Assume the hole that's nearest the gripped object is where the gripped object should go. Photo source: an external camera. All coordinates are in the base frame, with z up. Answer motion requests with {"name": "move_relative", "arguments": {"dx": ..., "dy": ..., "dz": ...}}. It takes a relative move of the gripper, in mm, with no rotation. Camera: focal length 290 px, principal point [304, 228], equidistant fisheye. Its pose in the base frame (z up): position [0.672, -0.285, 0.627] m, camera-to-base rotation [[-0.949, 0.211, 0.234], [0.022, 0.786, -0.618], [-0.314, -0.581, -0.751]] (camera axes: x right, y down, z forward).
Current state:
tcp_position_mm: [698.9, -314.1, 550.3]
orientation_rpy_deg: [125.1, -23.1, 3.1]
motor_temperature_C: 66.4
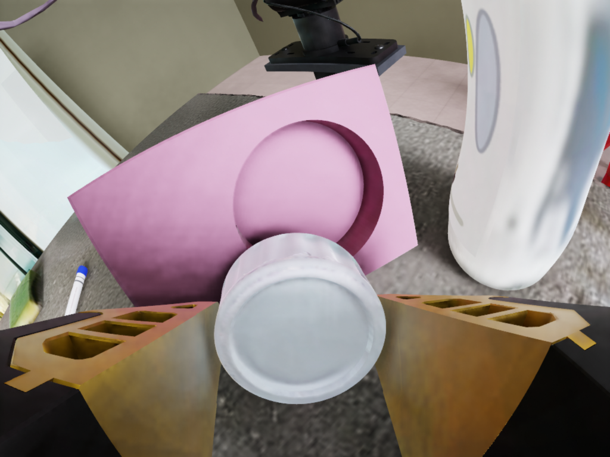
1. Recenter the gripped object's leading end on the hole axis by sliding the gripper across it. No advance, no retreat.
{"name": "move_relative", "arguments": {"dx": -16.2, "dy": -18.1, "dz": 19.3}}

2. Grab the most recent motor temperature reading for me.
66.4 C
